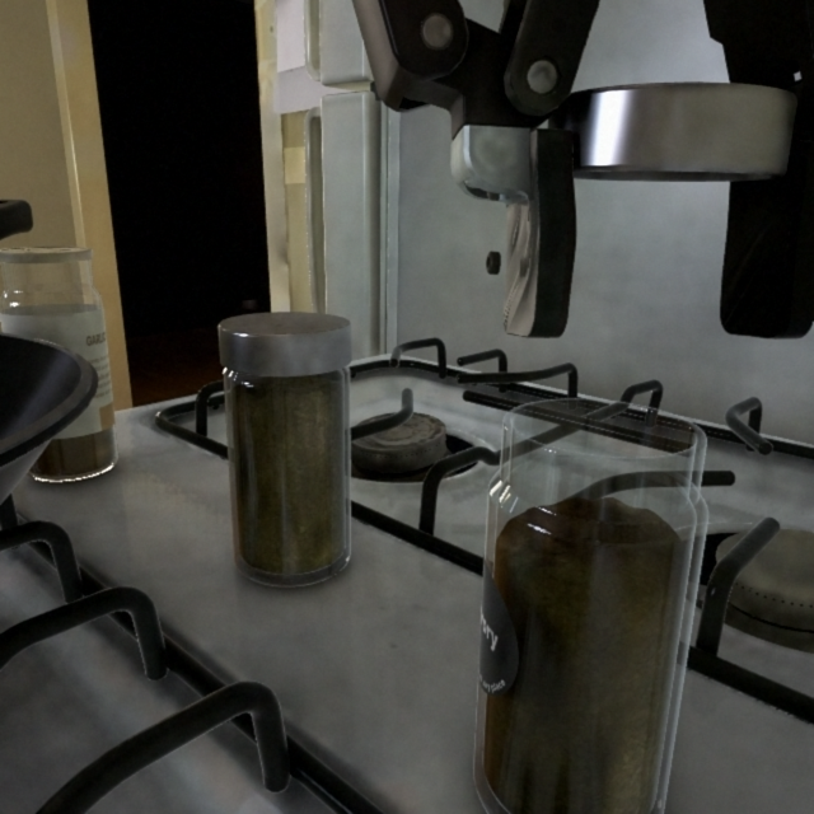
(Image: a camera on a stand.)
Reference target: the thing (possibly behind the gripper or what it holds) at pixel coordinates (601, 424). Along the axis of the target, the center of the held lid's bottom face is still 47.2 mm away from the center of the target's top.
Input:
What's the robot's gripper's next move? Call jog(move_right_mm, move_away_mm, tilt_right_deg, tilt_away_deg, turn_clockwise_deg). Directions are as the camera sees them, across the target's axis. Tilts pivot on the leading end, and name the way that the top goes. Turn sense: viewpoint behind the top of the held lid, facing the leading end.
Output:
jog(-5.8, -16.6, 0, -1, 0)
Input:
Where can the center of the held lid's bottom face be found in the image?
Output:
[658, 176]
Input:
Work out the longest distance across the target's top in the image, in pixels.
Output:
205 px
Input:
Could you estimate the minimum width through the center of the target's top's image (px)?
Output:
58 px
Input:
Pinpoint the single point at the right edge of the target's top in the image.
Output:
[708, 436]
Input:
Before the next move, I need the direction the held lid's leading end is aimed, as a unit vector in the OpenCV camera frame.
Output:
[-0.02, 0.96, 0.27]
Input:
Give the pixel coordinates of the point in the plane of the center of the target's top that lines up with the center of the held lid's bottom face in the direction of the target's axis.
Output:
[633, 405]
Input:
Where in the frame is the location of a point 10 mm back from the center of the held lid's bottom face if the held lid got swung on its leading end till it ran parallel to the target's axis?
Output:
[664, 122]
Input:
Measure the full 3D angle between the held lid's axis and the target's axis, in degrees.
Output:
1°
